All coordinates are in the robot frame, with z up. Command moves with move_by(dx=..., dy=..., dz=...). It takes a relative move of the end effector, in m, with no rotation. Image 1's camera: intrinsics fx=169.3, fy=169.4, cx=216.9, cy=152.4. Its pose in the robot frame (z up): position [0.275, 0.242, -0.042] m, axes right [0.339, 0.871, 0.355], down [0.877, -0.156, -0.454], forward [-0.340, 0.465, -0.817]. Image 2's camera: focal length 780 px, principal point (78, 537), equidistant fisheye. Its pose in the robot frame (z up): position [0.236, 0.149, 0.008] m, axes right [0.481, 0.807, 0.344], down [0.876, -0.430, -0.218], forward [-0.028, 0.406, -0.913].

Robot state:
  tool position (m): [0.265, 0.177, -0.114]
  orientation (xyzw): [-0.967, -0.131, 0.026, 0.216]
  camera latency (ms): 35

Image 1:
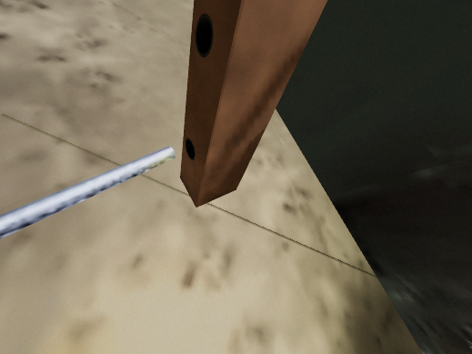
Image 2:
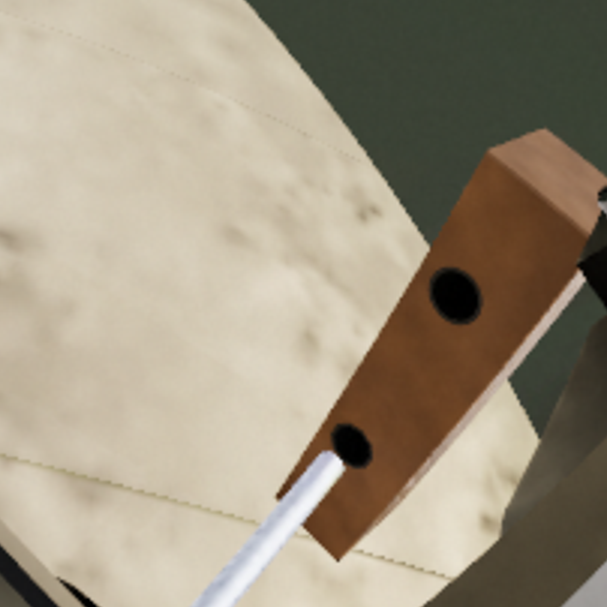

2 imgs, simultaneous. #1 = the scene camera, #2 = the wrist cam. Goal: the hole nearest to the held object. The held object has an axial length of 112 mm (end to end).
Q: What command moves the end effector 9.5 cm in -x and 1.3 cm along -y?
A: move_by(dx=-0.095, dy=-0.013, dz=0.000)
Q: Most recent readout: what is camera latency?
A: 35 ms
